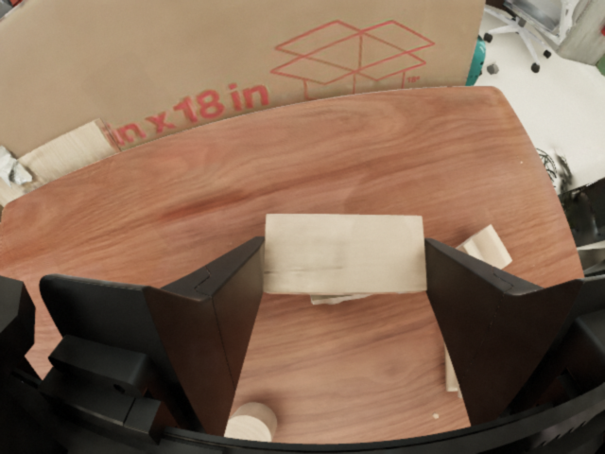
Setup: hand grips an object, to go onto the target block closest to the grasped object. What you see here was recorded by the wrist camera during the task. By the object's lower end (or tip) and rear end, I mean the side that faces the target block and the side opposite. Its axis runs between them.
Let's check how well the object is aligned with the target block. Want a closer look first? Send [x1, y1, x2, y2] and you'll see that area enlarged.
[230, 140, 480, 390]
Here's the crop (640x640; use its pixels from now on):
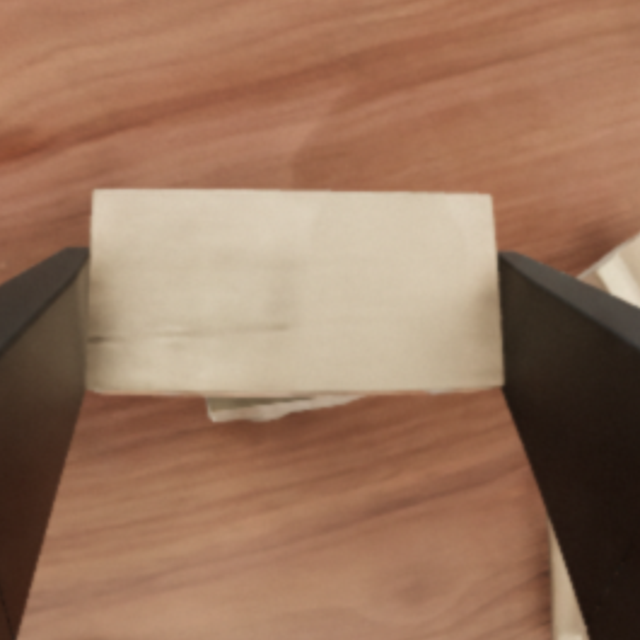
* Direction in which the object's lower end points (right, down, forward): [0.03, 0.26, 0.96]
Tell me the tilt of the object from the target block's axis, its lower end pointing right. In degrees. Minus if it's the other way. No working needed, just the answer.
0
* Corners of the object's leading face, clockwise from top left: [105, 215], [463, 218], [472, 392], [98, 394]
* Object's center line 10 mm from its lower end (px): [297, 294]
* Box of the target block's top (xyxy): [185, 212, 395, 416]
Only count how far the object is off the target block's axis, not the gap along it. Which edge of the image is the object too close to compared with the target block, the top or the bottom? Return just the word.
top
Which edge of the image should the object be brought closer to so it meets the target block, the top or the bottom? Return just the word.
bottom
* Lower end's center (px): [290, 305]
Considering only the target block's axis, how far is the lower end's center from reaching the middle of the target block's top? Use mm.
Unclear when looking along the axis: roughly 0 to 11 mm. A side view would settle it.
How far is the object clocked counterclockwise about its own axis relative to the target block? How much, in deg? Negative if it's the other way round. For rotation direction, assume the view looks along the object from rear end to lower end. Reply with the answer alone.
-8
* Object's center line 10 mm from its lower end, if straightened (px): [297, 291]
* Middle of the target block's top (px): [289, 311]
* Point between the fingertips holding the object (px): [287, 283]
